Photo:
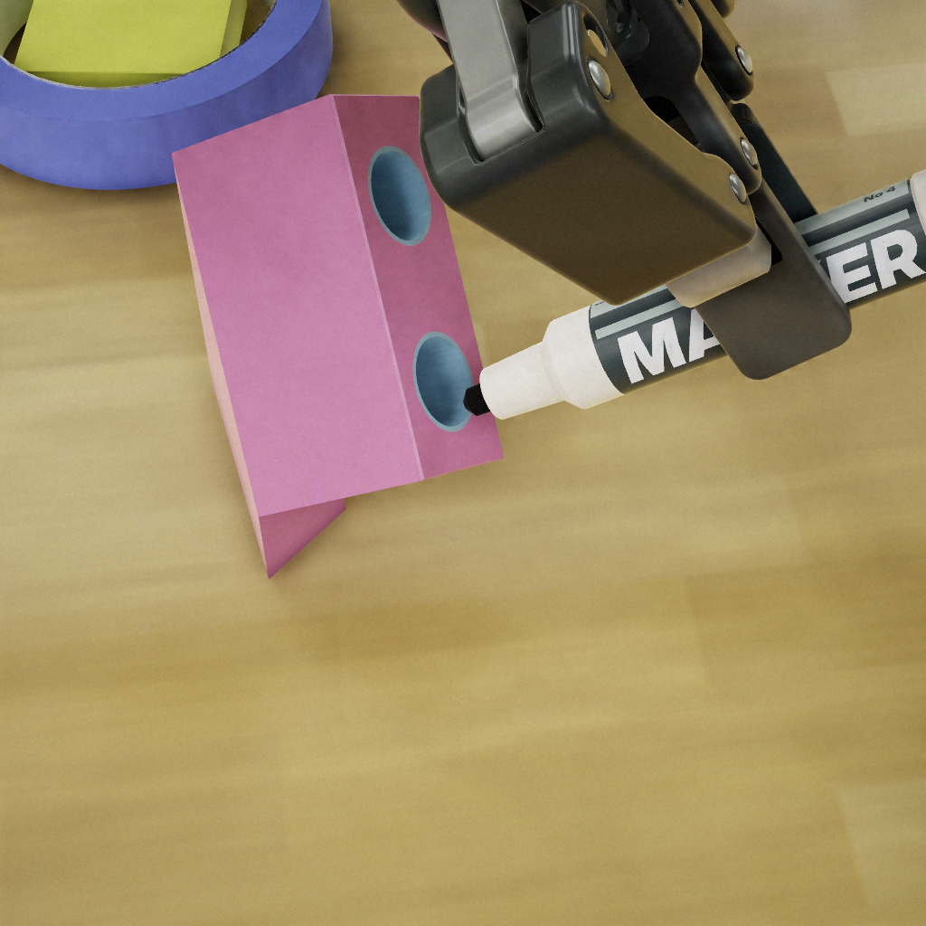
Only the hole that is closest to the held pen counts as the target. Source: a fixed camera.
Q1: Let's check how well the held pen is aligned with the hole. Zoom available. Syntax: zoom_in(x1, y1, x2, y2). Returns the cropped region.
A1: zoom_in(360, 180, 730, 550)
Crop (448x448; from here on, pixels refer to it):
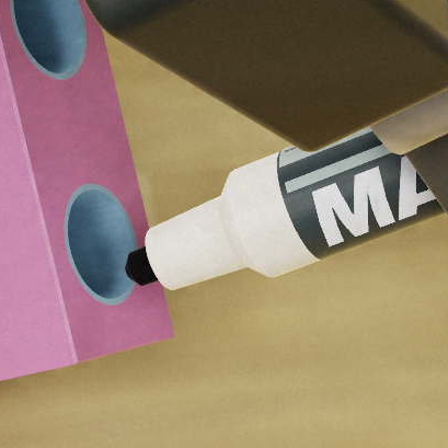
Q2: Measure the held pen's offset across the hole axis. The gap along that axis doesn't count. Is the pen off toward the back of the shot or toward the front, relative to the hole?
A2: Toward the front
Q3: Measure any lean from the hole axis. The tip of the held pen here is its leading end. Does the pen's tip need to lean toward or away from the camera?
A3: It needs to lean away from the camera.
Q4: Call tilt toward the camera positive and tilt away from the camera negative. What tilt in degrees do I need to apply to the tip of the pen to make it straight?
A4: -13°
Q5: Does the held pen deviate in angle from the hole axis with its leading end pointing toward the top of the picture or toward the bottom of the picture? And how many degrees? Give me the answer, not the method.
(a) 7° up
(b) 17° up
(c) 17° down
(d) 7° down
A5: d
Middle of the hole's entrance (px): [102, 244]
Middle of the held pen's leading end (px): [128, 272]
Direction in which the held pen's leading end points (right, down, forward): [-0.87, 0.32, 0.37]
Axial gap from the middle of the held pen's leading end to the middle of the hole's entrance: 4.7 mm
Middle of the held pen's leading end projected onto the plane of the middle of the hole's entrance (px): [105, 277]
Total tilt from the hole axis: 14°
